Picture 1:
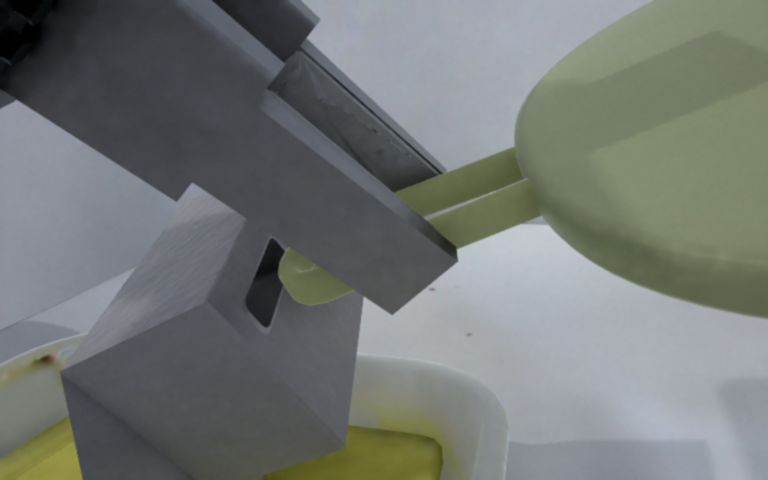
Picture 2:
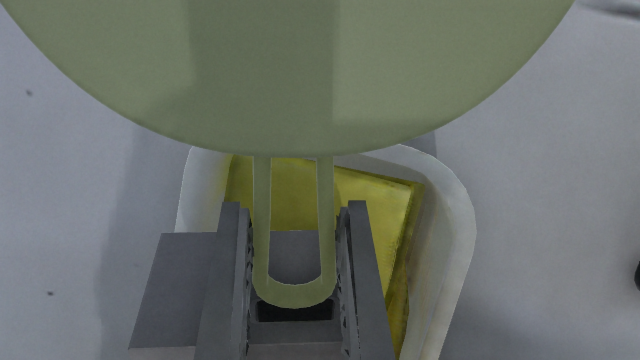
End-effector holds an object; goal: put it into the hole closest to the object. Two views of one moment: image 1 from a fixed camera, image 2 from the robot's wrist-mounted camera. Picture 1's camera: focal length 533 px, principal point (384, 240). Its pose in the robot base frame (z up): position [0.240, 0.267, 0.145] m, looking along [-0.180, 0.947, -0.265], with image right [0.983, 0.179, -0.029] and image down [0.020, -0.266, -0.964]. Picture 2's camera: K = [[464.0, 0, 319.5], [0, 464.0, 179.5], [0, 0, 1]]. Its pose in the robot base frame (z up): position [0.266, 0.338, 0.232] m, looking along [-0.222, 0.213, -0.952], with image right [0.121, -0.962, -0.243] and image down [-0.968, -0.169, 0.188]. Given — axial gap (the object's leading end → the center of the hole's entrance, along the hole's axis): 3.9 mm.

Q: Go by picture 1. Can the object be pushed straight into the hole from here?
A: No. Tilt the object's rear end 3° toward the top of the picture and 2° to the near side, pivoting on its leading end. Then push it straight in.
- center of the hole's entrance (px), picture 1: (269, 279)
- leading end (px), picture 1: (285, 273)
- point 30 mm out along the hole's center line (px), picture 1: (391, 222)
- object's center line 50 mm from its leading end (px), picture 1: (512, 183)
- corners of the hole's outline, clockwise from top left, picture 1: (271, 235), (291, 259), (267, 331), (243, 304)
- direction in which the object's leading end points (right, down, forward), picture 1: [-0.90, 0.35, 0.27]
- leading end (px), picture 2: (295, 301)
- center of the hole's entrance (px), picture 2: (295, 310)
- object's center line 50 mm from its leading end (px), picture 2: (293, 159)
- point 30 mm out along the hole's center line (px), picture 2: (295, 241)
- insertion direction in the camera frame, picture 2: [-0.04, 0.78, 0.63]
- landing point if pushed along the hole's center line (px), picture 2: (295, 309)
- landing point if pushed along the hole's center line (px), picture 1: (270, 280)
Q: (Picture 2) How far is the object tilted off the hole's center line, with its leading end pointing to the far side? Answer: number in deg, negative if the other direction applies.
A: -4
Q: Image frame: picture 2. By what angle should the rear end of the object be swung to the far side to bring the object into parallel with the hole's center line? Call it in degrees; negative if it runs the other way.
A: -4
